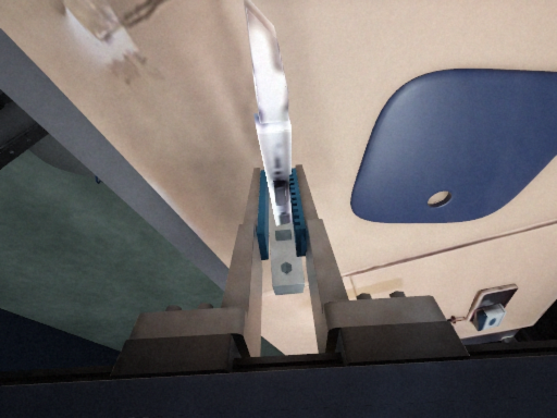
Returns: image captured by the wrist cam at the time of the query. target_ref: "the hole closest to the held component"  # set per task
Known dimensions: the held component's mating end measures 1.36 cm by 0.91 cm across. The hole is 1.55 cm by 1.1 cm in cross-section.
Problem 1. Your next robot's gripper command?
Swing the held component's tail end 9 degrees farther from the camera, pivoting on its leading end. Twist it 6 degrees clockwise, as seen from its tail end. Move the held component 0.7 mm left and 0.7 mm closer to the camera. Then push it straight in.

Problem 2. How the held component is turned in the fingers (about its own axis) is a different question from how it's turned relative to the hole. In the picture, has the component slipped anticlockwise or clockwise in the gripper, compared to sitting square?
anticlockwise

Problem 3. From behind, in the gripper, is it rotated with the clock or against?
against
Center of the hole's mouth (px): (283, 235)
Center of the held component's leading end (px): (283, 219)
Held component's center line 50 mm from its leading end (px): (281, 197)
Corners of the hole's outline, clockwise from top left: (274, 230), (290, 229), (292, 239), (275, 241)
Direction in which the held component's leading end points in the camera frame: [0.04, 0.34, 0.94]

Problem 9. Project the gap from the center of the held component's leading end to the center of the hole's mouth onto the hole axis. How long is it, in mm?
Hard to tell from this far: roughly 12 to 37 mm. A closer look would settle it.
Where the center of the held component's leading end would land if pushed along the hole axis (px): (284, 234)
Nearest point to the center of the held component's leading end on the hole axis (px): (282, 220)
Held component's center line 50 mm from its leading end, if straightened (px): (280, 186)
